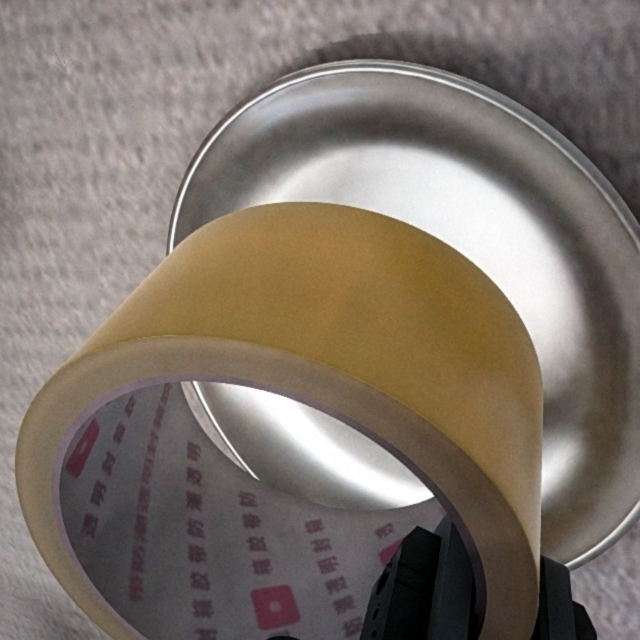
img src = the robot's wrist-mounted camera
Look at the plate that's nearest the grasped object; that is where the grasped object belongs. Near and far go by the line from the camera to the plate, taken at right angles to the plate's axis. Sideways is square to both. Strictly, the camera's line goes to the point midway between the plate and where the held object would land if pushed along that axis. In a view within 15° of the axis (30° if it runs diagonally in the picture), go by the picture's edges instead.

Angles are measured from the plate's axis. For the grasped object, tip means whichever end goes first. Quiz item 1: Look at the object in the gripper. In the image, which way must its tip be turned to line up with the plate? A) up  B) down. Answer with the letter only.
B

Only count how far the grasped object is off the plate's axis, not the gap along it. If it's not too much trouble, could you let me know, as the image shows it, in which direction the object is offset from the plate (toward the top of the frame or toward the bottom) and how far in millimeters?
Toward the top of the frame, 1.5 mm

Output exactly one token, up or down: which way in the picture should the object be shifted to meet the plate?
down

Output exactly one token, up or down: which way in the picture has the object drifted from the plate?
up

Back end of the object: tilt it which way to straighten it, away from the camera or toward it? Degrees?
Away from the camera, 8°

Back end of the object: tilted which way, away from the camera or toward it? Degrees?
Toward the camera, 8°

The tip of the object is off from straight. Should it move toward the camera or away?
toward
